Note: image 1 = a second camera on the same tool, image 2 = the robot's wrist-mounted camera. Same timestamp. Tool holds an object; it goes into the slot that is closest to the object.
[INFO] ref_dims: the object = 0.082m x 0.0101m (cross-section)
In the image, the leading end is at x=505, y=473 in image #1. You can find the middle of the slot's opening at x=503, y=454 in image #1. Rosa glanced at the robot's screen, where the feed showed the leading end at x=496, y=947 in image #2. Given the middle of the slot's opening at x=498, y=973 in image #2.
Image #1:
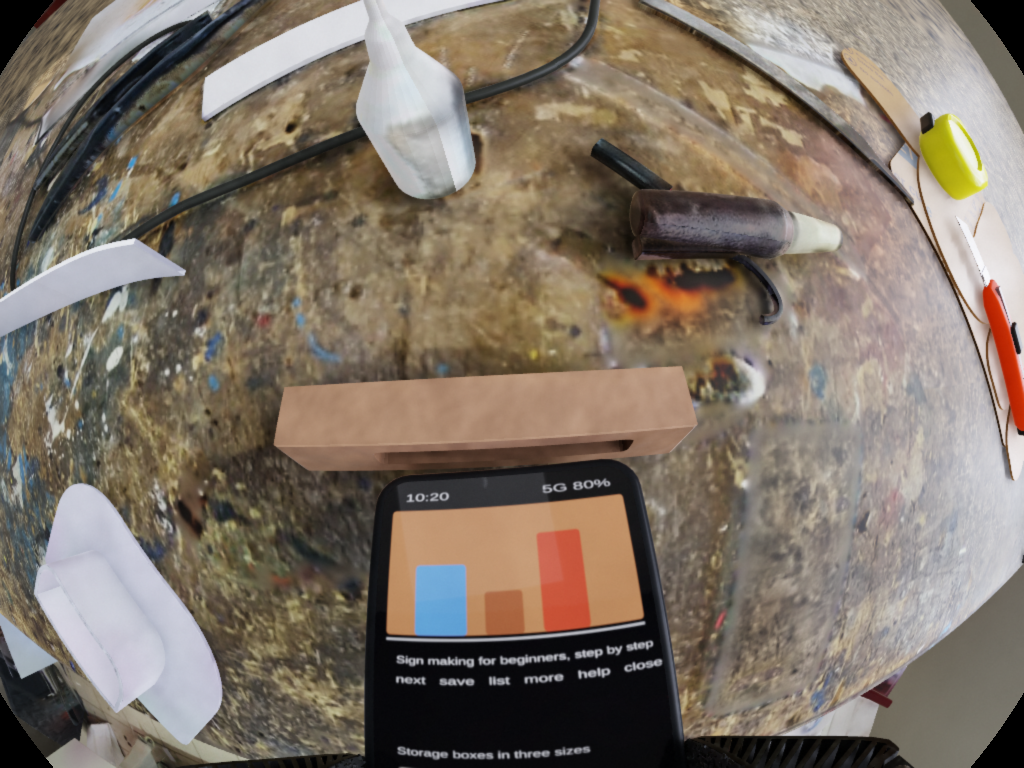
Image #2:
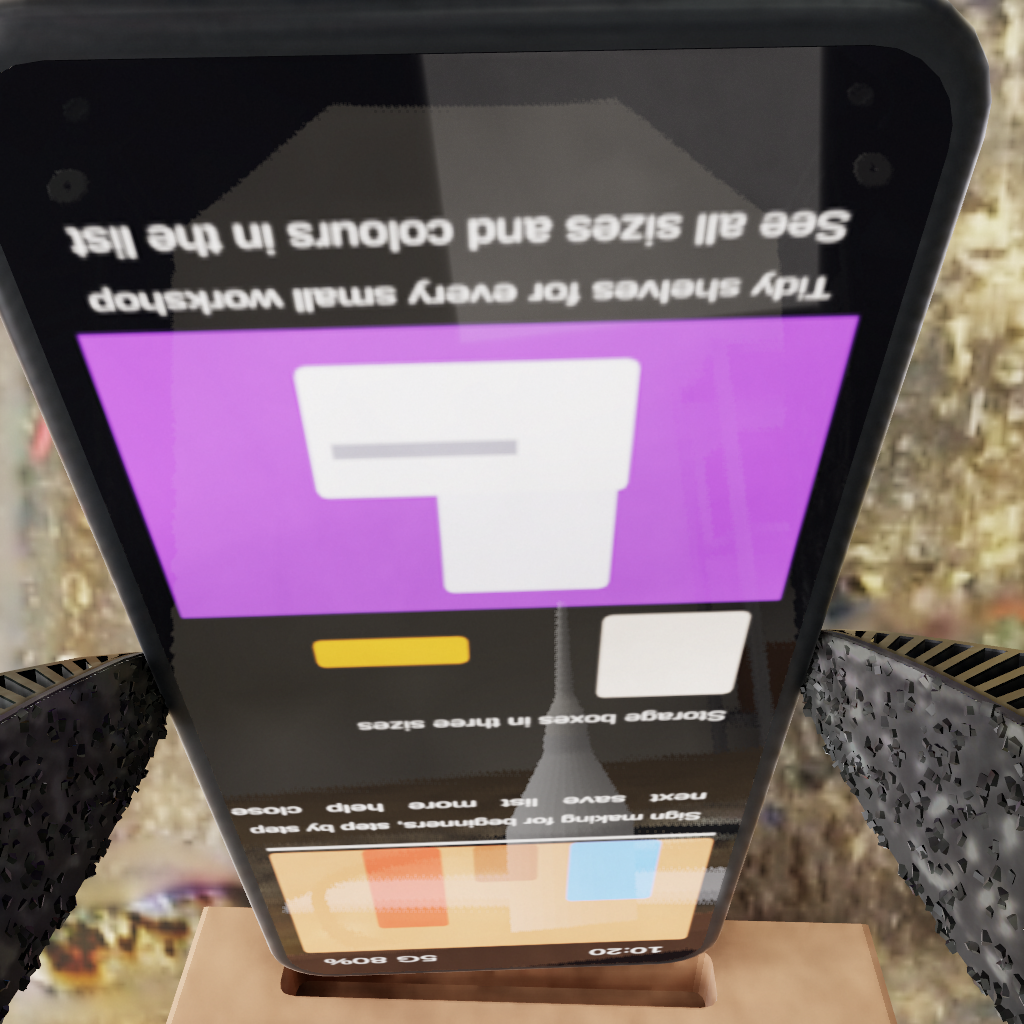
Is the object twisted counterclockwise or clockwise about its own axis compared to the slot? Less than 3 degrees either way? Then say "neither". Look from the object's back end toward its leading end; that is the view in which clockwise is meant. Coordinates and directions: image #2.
counterclockwise
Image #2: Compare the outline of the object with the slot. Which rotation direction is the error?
Counterclockwise
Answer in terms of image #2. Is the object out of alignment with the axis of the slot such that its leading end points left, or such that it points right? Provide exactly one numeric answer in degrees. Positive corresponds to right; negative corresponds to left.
0
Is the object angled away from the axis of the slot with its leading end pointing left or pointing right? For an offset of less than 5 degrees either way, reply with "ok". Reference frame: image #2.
ok
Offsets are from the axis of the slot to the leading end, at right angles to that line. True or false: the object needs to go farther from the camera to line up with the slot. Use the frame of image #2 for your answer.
False
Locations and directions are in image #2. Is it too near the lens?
No
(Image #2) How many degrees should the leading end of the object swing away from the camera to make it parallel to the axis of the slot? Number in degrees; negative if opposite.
-11
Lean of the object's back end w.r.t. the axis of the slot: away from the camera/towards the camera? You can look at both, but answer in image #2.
towards
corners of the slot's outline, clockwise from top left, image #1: x=370, y=452, x=635, y=438, x=626, y=451, x=381, y=464
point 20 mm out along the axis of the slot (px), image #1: x=507, y=516
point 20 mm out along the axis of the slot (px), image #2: x=497, y=909
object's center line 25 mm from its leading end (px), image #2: x=494, y=888
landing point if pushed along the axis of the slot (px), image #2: x=497, y=965
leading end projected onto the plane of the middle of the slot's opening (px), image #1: x=504, y=455
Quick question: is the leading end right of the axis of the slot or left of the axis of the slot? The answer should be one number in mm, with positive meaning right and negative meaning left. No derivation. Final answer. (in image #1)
0.3
